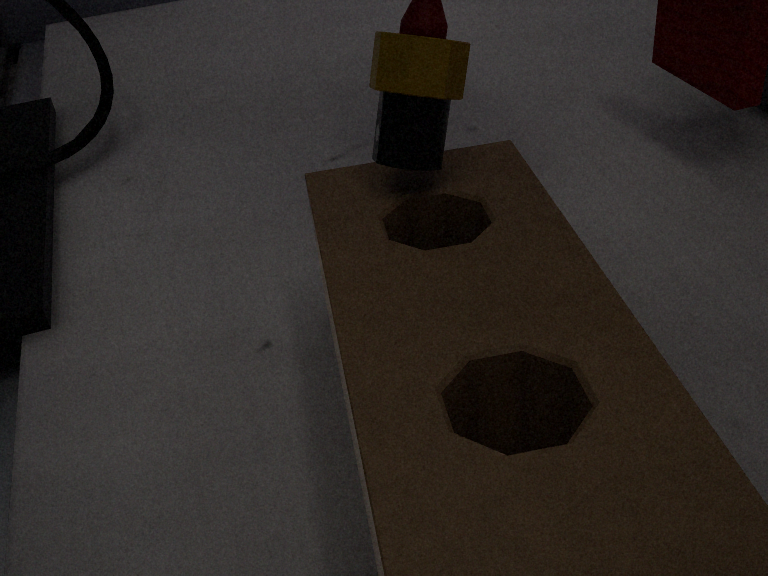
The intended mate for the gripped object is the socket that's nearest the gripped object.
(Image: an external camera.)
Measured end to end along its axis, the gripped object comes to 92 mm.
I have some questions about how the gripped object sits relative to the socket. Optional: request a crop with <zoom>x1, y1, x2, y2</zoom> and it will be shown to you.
<zoom>240, 0, 630, 390</zoom>
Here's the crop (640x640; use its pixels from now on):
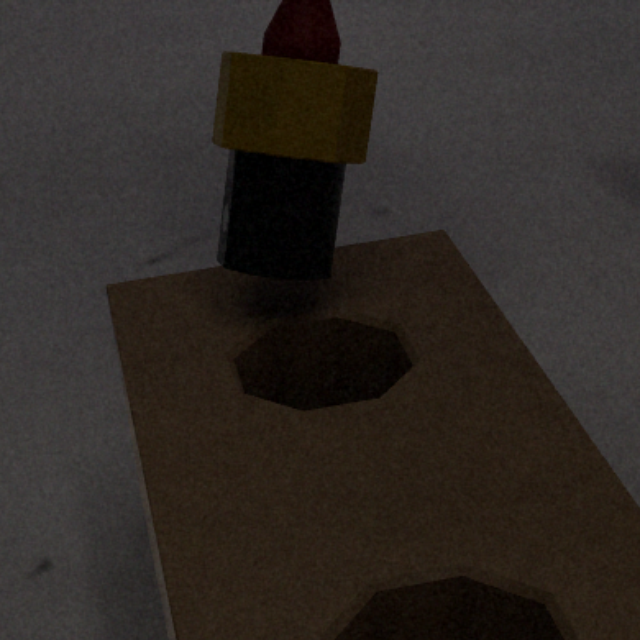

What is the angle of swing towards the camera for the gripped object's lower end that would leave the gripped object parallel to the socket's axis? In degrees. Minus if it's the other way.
-19.5

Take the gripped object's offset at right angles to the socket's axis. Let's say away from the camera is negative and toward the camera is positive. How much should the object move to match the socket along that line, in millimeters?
+14.9 mm

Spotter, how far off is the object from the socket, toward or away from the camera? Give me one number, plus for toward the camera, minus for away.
-14.9 mm

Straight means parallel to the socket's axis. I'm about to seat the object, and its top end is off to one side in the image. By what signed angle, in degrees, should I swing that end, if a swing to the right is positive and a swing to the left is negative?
-11.9°

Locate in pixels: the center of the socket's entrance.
x=321, y=356

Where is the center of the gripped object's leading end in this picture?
x=272, y=270

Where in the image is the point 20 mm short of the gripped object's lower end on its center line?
x=290, y=132

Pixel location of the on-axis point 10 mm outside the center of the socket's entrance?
x=317, y=294

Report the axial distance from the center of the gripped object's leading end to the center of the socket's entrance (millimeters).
6.5

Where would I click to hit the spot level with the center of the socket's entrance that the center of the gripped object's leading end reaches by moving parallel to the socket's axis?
x=276, y=309

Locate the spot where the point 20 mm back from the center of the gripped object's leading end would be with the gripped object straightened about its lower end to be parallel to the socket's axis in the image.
x=261, y=142
